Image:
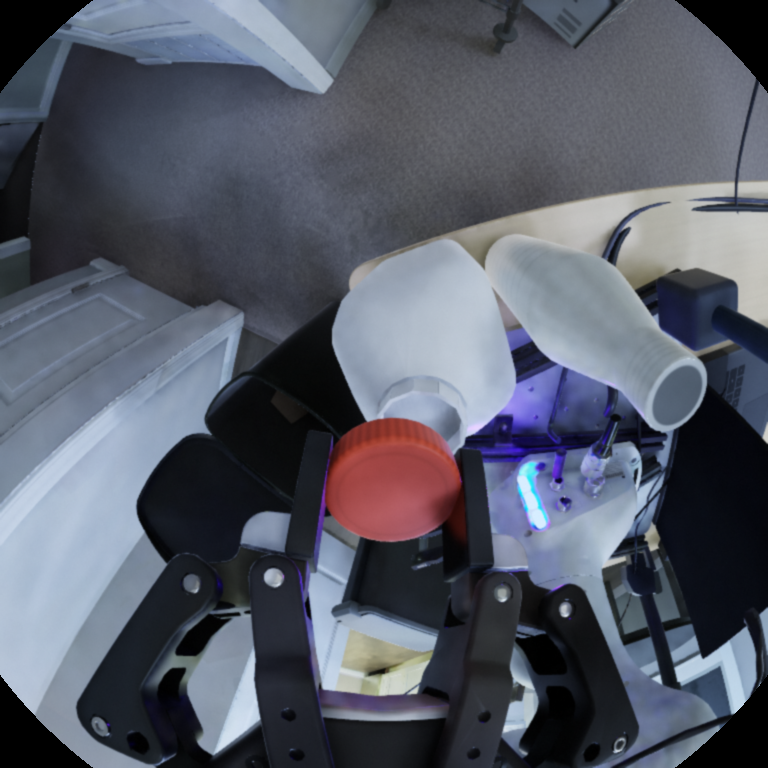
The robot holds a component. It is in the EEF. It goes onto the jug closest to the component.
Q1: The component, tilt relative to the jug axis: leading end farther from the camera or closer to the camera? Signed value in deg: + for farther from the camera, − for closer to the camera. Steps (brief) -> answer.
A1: Leading end at (391, 471)
10 mm back along its center line: (392, 491)
If it were straight, that would be at (386, 494)
The difference has a component of 2.9 px closer to the camera
At about 2.28 px/mm, that's 2.9 / 2.28 = 1.3 mm
Its rear end leans asin(1.3 / 10) = 7° that way, so its leading end points farther from the camera
=> +7
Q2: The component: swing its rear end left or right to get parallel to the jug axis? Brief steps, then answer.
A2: Leading end at (391, 471)
10 mm back along its center line: (392, 491)
If it were straight, that would be at (386, 494)
The difference has a component of 5.2 px right
At about 3.45 px/mm, that's 5.2 / 3.45 = 1.5 mm
Its rear end leans asin(1.5 / 10) = 9° that way, so its leading end points left
=> left
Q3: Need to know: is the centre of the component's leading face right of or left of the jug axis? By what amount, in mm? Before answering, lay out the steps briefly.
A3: Leading end at (391, 471), jug at (421, 431)
Gap along the axis ≈ 22.7 mm
Pushed straight on, it lands at (398, 429)
Its miss has a component of 22.7 px left
Scale that way ≈ 2.72 px/mm
Offset = 22.7 / 2.72 = 8.3 mm
=> left, 8.3 mm
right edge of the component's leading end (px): (452, 473)
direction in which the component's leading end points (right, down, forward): [-0.02, -0.37, 0.93]
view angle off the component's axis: 37°
